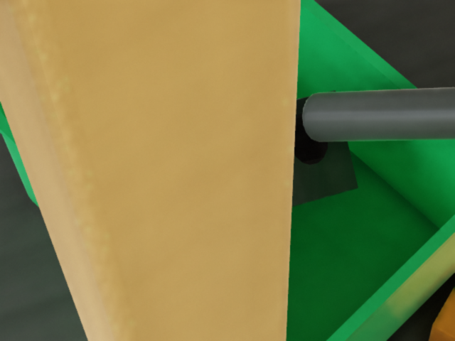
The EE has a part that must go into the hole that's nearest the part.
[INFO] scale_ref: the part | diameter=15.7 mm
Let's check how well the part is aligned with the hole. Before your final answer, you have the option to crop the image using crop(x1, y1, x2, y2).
crop(215, 0, 455, 240)
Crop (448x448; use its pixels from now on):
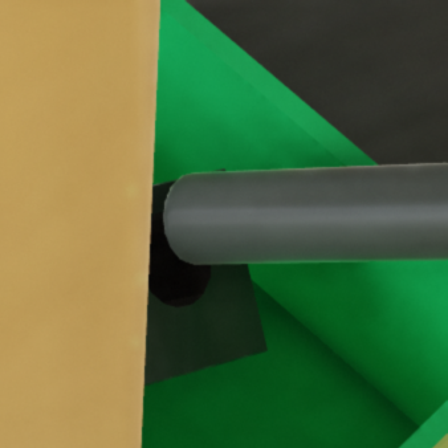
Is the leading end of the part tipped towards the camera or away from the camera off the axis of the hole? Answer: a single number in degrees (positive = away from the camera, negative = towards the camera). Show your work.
If it were straight, the part would be seen about 43° from end-on
It's seen about 54° from end-on
Its back end leans 54 - 43 = 11° away from the camera, so its leading end points towards the camera
=> -11
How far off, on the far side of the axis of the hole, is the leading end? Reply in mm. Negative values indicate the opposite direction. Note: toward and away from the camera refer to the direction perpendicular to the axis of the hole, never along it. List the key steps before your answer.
Leading end at (186, 218), hole at (174, 258)
Gap along the axis ≈ 5.8 mm
Pushed straight in, it lands at (163, 223)
Its miss has a component of 3.5 px towards the camera
Scale that way ≈ 4.19 px/mm
Offset = 3.5 / 4.19 = 0.8 mm
=> -0.8
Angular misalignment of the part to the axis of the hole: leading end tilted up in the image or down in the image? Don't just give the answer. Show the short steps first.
Leading end at (186, 218)
50 mm back along its center line: (432, 211)
If it were straight, that would be at (392, 172)
The difference has a component of 47.1 px down in the image
At about 6.13 px/mm, that's 47.1 / 6.13 = 7.7 mm
Its back end leans asin(7.7 / 50) = 9° that way, so its leading end points up in the image
=> up
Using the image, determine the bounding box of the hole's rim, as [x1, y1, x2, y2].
[137, 209, 211, 307]
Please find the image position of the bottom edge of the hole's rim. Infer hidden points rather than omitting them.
(185, 307)
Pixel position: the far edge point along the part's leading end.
(212, 211)
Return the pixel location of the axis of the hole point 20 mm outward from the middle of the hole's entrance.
(253, 242)
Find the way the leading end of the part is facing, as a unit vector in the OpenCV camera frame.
[-0.78, 0.00, 0.63]
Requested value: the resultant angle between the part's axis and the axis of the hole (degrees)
13 degrees
